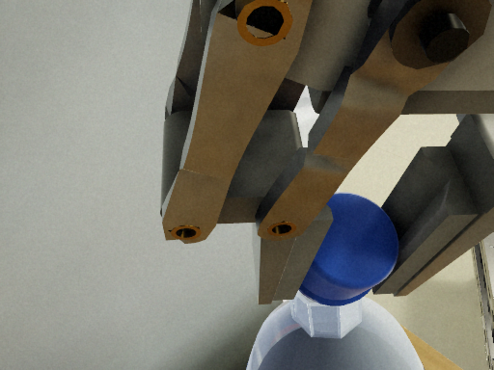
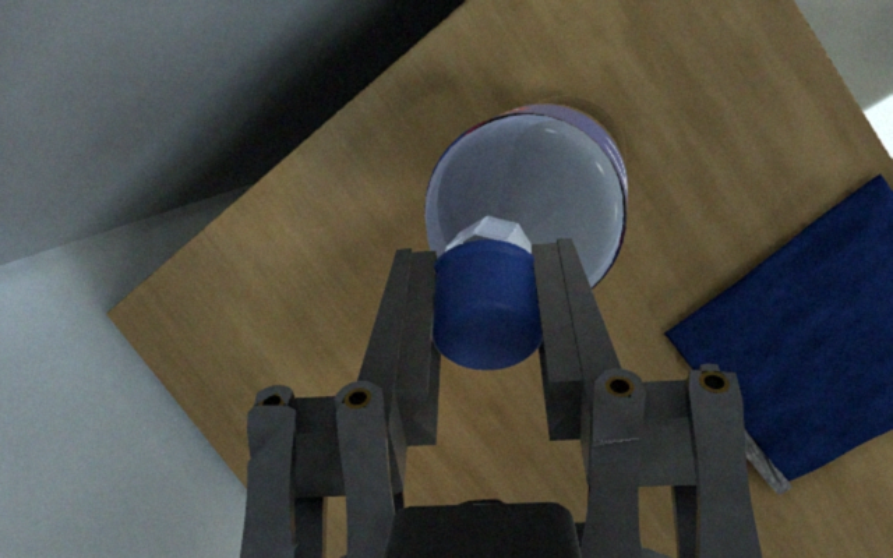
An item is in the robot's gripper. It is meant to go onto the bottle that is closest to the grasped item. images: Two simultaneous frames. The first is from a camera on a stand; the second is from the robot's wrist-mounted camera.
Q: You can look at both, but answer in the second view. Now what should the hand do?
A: Tilt the item's back end 13° left and 28° toward the top of the picture, pivoting on its leading end. Move the item 3.0 mm left. Then slide it straight on.
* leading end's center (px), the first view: (330, 256)
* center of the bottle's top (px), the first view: (323, 275)
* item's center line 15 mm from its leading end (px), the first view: (343, 244)
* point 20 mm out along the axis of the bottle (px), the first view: (320, 236)
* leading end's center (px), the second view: (485, 280)
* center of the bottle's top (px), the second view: (482, 272)
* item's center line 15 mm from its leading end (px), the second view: (487, 319)
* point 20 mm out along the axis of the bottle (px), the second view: (467, 294)
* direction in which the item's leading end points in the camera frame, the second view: [0.01, -0.73, 0.68]
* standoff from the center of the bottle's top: 9.1 mm
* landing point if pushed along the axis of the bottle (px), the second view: (491, 271)
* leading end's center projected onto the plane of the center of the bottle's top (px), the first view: (331, 273)
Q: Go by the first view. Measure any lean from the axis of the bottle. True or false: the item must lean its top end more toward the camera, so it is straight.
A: False
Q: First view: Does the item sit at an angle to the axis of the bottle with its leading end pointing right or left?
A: left
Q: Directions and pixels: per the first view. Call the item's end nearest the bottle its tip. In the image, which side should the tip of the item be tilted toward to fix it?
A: Right
